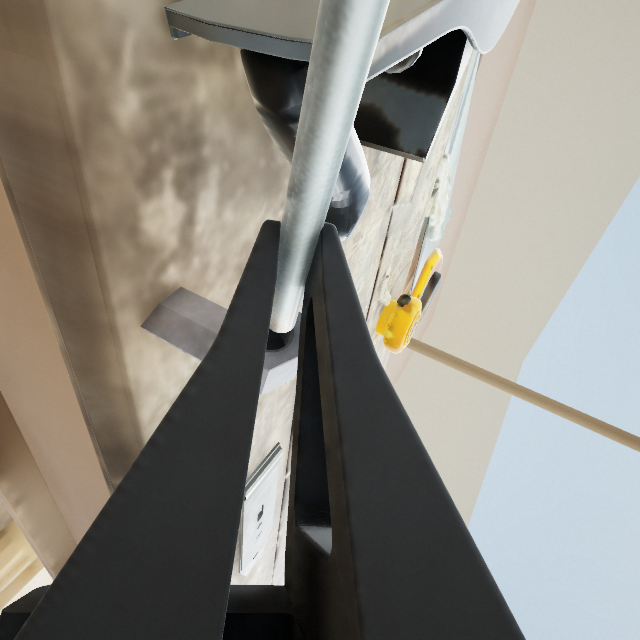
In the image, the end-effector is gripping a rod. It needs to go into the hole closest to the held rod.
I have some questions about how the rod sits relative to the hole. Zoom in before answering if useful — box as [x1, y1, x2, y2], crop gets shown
[180, 260, 340, 420]
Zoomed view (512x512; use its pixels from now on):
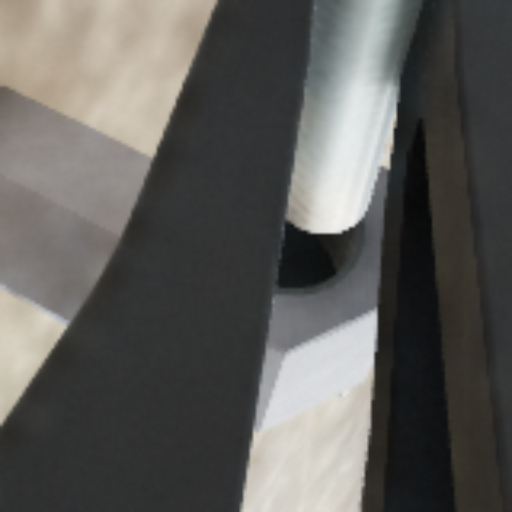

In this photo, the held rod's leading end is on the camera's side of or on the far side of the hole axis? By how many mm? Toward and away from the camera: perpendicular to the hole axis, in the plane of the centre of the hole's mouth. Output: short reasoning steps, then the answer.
Leading end at [320, 196], hole at [289, 226]
Gap along the axis ≈ 10.2 mm
Pushed straight in, it lands at [304, 247]
Its miss has a component of 16.1 px towards the camera
Scale that way ≈ 9.53 px/mm
Offset = 16.1 / 9.53 = 1.7 mm
=> camera's side, 1.7 mm

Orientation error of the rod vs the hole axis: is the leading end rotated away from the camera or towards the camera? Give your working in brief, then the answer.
Leading end at [320, 196]
20 mm back along its center line: [353, 57]
If it were straight, that would be at [359, 71]
The difference has a component of 12.4 px away from the camera
At about 11.07 px/mm, that's 12.4 / 11.07 = 1.1 mm
Its tail end leans asin(1.1 / 20) = 3° that way, so its leading end points towards the camera
=> towards

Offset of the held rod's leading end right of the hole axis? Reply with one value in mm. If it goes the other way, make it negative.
1.9
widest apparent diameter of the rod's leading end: 97 px
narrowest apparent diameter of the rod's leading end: 81 px
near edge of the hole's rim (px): [271, 285]
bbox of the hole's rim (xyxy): [222, 166, 356, 288]
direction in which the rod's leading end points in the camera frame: [-0.20, 0.52, 0.83]
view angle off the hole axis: 27°
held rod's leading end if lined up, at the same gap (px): [304, 174]
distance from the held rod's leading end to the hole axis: 2.5 mm
